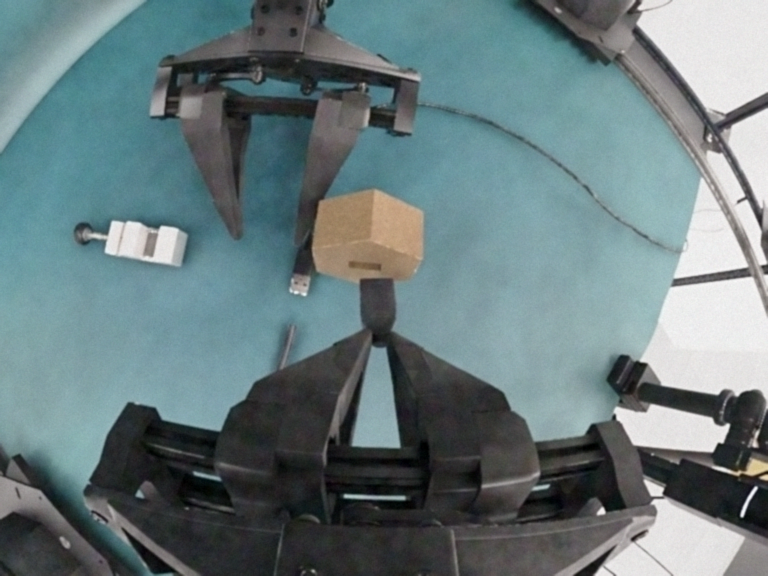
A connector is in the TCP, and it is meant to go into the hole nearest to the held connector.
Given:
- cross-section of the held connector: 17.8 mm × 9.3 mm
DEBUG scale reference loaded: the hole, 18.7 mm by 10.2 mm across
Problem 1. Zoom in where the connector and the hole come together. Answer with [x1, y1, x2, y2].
[280, 220, 440, 380]
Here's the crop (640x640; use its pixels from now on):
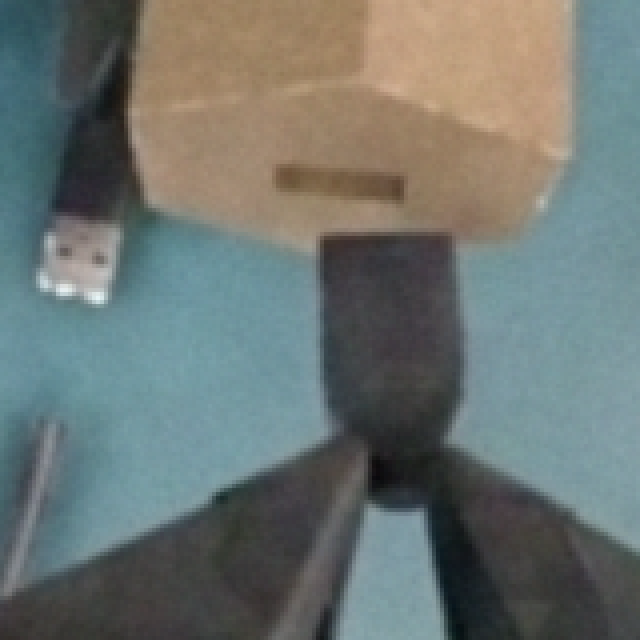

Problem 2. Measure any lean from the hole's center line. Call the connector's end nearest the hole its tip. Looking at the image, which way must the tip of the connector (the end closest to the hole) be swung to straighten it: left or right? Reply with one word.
right

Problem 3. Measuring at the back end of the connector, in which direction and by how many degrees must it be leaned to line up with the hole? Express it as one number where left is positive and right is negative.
+5.9°

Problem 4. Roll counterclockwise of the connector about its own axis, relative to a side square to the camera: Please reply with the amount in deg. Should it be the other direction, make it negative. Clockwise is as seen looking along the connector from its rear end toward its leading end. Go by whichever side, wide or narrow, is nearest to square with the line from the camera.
-5.2

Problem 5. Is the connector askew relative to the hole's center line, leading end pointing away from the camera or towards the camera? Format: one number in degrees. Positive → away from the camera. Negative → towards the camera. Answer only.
+14.0

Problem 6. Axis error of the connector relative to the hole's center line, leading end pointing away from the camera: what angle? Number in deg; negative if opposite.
+14.0

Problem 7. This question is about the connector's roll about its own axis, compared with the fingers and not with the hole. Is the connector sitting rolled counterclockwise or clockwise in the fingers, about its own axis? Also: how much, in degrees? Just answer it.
Clockwise, 2.5°

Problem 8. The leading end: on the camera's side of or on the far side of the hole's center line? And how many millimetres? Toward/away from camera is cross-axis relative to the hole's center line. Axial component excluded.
Camera's side, 5.6 mm

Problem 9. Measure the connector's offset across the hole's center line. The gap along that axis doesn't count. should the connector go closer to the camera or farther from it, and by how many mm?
farther from the camera, 5.6 mm

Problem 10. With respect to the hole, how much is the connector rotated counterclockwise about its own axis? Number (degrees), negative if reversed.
+2.4
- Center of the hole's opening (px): (341, 184)
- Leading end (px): (384, 248)
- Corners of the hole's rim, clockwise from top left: (273, 163), (415, 177), (406, 204), (271, 191)
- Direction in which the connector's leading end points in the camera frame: [-0.06, -0.85, 0.53]
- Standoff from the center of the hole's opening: 10.6 mm
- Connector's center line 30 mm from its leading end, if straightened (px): (368, 482)
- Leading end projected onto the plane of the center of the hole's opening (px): (390, 172)
